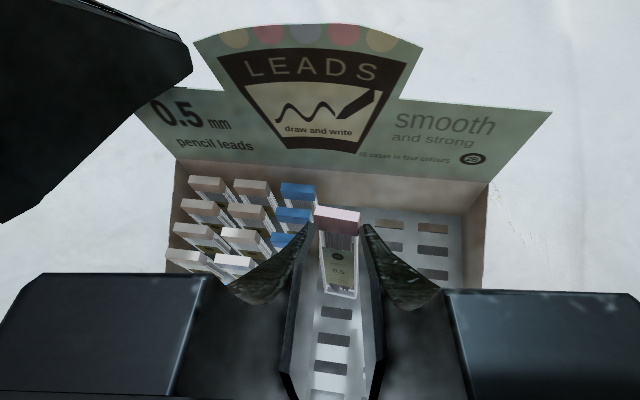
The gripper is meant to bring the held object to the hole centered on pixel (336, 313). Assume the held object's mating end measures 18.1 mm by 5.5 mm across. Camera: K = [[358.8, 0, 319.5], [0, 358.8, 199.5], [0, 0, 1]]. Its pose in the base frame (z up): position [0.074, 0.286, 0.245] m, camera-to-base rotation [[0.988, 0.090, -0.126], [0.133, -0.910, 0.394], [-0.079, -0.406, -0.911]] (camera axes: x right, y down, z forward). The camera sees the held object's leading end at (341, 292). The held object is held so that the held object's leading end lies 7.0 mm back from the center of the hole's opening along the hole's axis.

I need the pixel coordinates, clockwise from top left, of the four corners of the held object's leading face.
(326, 284), (358, 291), (356, 300), (324, 293)
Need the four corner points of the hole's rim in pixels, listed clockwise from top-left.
(321, 305), (352, 309), (351, 320), (320, 316)
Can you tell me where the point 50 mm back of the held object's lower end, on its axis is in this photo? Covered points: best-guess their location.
(338, 244)
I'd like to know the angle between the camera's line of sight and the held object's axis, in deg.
24°
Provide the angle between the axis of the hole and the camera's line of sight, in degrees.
7°
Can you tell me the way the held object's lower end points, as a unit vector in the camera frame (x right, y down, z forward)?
[0.07, 0.63, 0.78]
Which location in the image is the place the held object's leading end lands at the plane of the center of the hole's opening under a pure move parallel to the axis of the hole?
(341, 294)
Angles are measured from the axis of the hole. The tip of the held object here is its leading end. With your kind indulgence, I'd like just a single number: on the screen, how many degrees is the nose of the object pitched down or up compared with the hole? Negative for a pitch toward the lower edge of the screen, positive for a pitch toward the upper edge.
-15°
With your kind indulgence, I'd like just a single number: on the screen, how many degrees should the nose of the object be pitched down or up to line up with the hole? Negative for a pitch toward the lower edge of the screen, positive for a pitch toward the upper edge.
+15°
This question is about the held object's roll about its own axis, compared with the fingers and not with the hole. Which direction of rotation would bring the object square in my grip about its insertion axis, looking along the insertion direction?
Counterclockwise
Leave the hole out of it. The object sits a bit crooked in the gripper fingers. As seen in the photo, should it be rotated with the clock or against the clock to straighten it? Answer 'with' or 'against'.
against
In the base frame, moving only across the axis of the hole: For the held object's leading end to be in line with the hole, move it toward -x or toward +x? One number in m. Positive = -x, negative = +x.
0.0016
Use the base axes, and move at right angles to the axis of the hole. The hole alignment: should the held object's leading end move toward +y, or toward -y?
-y
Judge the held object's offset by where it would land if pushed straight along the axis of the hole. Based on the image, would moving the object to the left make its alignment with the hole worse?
No
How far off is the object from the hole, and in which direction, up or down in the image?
10.3 mm up
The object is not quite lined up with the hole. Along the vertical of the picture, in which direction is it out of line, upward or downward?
Upward
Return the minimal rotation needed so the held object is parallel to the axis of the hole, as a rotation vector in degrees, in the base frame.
[15, 2, 0]
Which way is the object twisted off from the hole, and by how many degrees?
Clockwise, 6°
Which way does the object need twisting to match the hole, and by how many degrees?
Counterclockwise, 6°
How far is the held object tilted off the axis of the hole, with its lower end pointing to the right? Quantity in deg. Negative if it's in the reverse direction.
0
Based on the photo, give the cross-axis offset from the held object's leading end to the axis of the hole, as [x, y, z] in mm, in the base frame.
[-1.6, -10.6, 0.0]
